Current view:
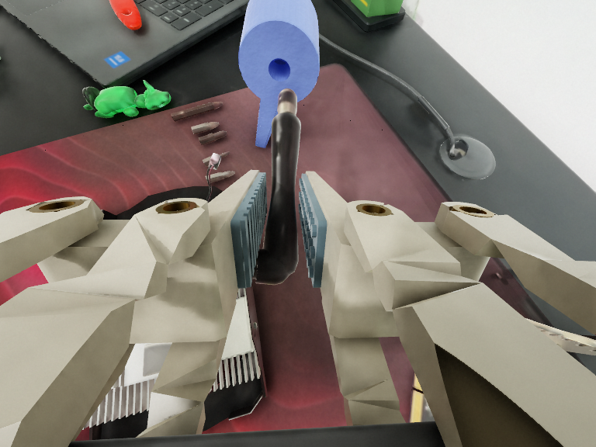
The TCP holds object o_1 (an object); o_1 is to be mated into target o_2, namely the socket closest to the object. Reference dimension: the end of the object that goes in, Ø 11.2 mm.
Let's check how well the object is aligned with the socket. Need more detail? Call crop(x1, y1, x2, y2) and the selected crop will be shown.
crop(240, 40, 360, 160)
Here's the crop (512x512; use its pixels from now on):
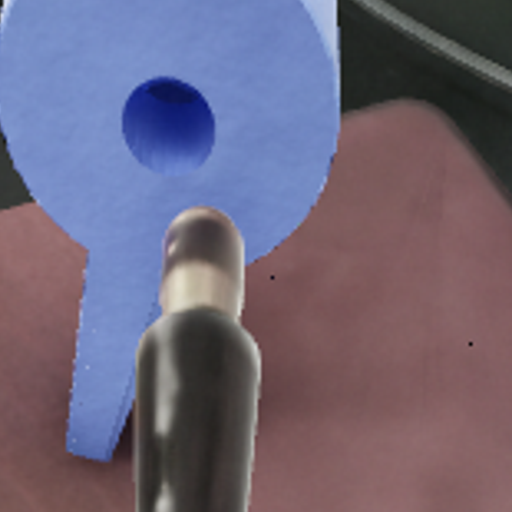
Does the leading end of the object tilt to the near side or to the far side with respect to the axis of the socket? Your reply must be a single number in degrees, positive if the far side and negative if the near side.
1
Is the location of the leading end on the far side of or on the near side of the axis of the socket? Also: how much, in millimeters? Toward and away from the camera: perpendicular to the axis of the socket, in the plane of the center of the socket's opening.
Near side, 2.0 mm
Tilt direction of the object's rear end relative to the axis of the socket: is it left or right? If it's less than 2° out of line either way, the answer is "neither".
neither
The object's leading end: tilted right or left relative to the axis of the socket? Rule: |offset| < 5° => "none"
none
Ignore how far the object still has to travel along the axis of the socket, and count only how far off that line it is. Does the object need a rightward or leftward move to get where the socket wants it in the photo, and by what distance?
Leftward, 6.0 mm
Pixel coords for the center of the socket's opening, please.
(169, 129)
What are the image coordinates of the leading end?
(204, 237)
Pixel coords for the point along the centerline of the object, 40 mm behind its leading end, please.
(190, 465)
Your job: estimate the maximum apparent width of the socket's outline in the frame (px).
102 px
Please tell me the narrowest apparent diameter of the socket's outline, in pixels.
91 px
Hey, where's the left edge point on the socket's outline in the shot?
(121, 122)
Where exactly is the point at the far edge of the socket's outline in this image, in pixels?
(167, 176)
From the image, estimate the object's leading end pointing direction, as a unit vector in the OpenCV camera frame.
[0.02, -0.93, 0.38]
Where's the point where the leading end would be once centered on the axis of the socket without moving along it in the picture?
(160, 245)
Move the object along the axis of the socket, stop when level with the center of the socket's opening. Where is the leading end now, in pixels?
(209, 120)
